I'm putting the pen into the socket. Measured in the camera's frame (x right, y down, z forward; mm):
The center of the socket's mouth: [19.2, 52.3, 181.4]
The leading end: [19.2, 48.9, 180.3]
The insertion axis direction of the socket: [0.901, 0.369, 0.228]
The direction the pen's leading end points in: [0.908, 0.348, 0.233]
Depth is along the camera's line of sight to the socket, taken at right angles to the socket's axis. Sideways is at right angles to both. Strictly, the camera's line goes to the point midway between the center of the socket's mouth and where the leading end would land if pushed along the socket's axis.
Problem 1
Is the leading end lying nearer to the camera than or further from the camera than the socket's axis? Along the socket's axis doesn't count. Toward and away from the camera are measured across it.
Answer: nearer

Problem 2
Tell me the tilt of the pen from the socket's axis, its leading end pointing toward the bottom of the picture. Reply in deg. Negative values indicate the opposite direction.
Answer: -1

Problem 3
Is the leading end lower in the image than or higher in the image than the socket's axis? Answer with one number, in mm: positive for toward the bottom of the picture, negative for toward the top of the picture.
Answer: -3
